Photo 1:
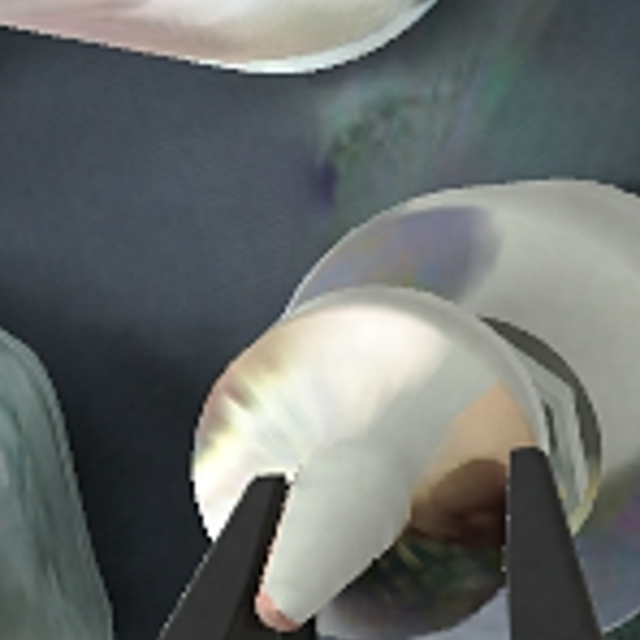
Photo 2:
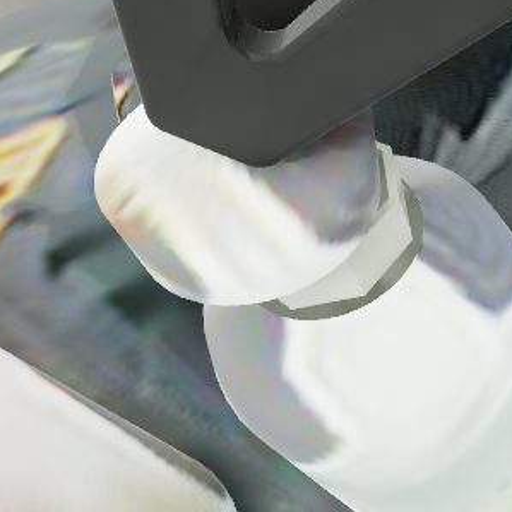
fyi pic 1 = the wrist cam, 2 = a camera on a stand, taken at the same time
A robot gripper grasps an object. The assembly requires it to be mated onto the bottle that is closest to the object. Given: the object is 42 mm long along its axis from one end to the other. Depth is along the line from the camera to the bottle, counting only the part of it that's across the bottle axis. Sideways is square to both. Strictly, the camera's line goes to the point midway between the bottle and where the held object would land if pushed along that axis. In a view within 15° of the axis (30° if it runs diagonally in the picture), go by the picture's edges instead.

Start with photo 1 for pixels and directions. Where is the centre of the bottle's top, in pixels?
(449, 470)

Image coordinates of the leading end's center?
(388, 439)

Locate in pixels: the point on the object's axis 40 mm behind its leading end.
(285, 601)

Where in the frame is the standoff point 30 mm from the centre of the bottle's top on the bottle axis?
(392, 539)

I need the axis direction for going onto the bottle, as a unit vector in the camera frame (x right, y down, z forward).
[0.17, -0.06, 0.98]

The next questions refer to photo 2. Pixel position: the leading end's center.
(257, 199)

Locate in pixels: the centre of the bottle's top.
(306, 192)

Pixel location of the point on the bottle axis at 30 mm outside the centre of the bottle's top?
(221, 26)

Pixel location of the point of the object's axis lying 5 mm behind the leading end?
(248, 175)

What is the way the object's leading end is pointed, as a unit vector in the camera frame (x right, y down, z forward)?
[0.18, 0.66, 0.73]

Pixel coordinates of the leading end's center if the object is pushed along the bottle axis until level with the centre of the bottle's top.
(272, 223)

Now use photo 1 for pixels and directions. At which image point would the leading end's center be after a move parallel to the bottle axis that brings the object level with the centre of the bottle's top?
(399, 430)

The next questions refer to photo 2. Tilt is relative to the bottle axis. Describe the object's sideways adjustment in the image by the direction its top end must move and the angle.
Left, 7.4°

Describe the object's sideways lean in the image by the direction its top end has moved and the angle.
Right, 7.4°

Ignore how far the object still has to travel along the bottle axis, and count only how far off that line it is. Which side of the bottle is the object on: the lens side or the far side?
the lens side

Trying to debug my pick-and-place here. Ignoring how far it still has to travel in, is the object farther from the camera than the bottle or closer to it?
Closer

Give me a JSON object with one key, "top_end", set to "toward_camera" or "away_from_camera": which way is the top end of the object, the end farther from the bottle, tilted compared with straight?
{"top_end": "toward_camera"}
